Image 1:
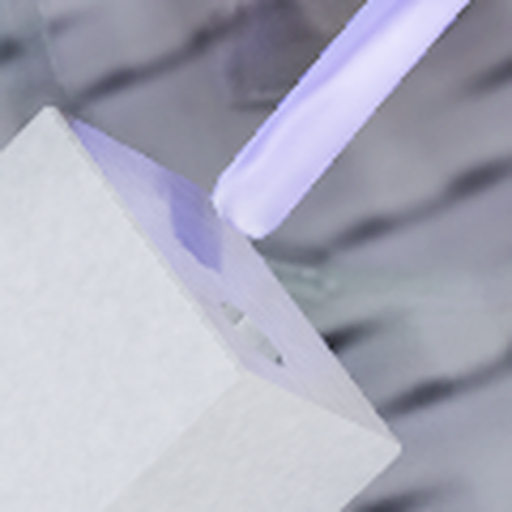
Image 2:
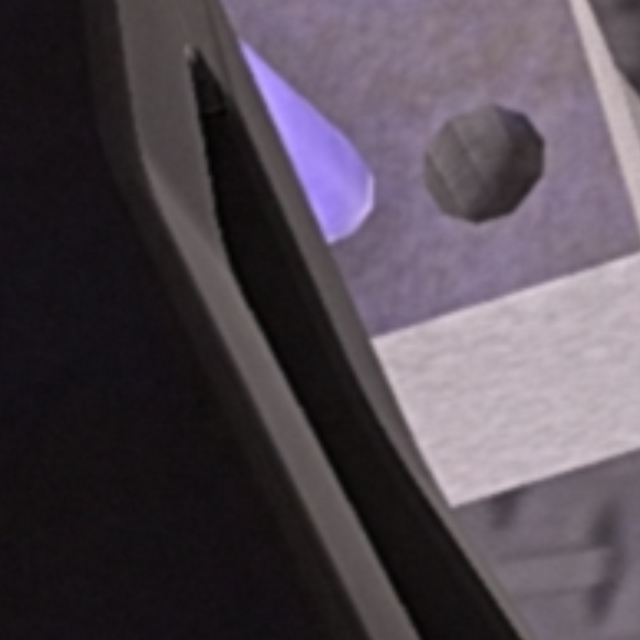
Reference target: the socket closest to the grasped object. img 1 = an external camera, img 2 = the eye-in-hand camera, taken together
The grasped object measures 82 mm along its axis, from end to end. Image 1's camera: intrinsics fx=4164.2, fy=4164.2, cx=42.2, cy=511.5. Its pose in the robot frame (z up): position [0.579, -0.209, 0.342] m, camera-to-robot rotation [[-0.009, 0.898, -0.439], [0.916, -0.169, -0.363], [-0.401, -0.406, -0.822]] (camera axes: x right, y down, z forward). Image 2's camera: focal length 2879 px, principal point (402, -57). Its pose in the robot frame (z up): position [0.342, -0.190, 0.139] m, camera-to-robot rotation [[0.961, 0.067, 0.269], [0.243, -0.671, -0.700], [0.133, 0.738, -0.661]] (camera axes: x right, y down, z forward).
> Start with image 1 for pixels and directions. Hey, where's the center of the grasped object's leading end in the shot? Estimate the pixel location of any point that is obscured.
(229, 224)
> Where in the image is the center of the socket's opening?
(251, 333)
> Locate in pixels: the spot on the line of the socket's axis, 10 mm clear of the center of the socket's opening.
(329, 257)
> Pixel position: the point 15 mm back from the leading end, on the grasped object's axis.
(338, 101)
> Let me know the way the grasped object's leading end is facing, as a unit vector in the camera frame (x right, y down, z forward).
[-0.65, 0.73, 0.20]
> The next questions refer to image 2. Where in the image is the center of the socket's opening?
(484, 163)
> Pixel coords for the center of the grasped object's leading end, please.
(333, 202)
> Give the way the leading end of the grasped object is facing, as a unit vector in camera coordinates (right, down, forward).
[0.33, 0.42, 0.84]
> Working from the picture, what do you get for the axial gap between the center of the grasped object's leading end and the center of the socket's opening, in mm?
4.8
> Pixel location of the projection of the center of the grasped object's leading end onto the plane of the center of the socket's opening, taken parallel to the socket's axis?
(352, 228)
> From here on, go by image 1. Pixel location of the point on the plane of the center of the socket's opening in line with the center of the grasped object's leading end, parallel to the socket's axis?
(193, 260)
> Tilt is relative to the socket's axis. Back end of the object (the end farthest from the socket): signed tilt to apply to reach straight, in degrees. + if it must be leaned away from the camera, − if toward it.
-5°
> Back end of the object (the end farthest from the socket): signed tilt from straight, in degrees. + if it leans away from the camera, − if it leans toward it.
5°
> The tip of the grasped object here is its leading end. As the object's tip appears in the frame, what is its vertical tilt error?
Tip tilted down
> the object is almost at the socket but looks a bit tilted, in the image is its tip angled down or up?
its tip is angled down.
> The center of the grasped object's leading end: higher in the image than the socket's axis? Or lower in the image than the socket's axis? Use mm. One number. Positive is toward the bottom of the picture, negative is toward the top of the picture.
-8.5
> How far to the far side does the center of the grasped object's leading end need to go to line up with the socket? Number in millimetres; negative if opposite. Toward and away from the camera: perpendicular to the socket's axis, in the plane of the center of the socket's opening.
-3.9
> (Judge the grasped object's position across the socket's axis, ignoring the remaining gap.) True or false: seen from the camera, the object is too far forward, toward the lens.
False
